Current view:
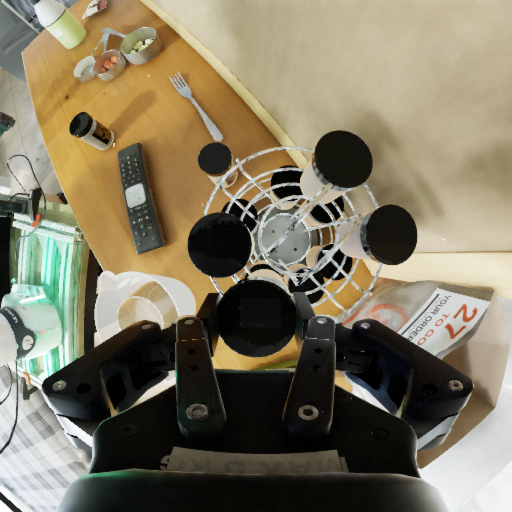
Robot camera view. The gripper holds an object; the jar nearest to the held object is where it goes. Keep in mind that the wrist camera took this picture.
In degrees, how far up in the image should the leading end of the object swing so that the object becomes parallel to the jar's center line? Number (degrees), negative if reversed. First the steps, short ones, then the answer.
Leading end at [256, 314]
10 mm back along its center line: [256, 319]
If it were straight, that would be at [256, 319]
The difference has a component of 0.0 px up in the image
At about 1.73 px/mm, that's 0.0 / 1.73 = 0.0 mm
Its rear end leans asin(0.0 / 10) = 0° that way
Final answer: 0

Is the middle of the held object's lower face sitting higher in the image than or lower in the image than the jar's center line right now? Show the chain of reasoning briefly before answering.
Leading end at [256, 314], jar at [264, 305]
Gap along the axis ≈ 41.3 mm
Pushed straight on, it lands at [258, 299]
Its miss has a component of 5.7 px up in the image
Scale that way ≈ 1.3 px/mm
Offset = 5.7 / 1.3 = 4.4 mm
Final answer: higher

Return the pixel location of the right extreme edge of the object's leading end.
[295, 314]

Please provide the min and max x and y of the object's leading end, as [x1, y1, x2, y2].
[218, 276, 295, 349]

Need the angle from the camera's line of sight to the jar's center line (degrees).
13°
